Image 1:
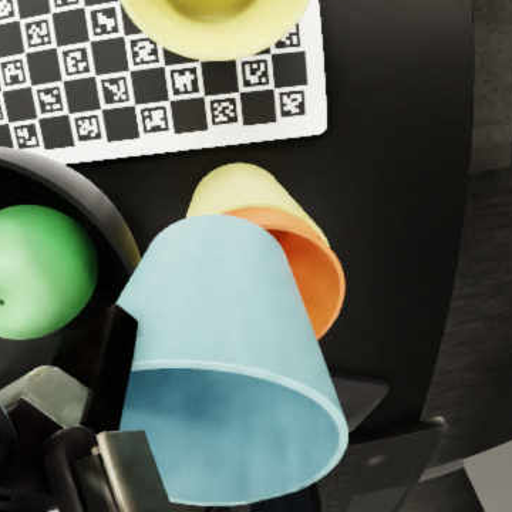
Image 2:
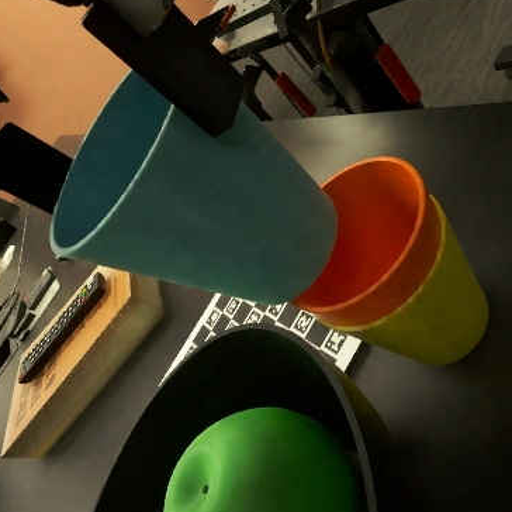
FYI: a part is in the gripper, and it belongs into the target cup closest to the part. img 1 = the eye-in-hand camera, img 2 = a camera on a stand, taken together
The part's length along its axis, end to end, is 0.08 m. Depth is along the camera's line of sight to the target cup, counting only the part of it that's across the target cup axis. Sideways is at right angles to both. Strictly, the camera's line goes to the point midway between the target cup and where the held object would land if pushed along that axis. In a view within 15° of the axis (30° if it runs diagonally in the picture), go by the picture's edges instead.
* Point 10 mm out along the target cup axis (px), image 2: x=329, y=216
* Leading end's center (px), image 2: x=290, y=246
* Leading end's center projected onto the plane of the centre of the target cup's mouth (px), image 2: x=297, y=252
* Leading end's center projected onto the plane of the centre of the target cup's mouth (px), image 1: x=215, y=267
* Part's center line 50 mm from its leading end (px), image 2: x=195, y=190
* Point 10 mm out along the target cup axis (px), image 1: x=260, y=317
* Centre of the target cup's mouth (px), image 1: x=258, y=303
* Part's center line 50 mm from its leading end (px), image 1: x=206, y=370
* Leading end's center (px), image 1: x=215, y=274

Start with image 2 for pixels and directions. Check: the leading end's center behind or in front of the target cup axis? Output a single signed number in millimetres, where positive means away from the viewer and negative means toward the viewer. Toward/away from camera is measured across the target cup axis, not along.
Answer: 16.8
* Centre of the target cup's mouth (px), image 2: x=343, y=229
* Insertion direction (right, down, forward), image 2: [0.59, 0.44, 0.67]
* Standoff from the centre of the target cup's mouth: 5.0 mm

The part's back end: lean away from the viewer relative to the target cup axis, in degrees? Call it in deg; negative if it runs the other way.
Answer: -4

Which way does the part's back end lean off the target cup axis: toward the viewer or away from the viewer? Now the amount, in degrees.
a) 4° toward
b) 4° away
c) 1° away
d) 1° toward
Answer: a

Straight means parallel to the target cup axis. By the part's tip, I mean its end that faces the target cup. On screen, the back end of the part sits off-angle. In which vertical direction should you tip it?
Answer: Up

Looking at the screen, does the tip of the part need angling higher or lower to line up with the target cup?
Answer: Lower

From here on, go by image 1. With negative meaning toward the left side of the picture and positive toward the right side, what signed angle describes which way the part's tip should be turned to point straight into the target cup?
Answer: -6°

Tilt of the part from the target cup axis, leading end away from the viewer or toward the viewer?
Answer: Toward

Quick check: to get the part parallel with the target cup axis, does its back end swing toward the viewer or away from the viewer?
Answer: Toward
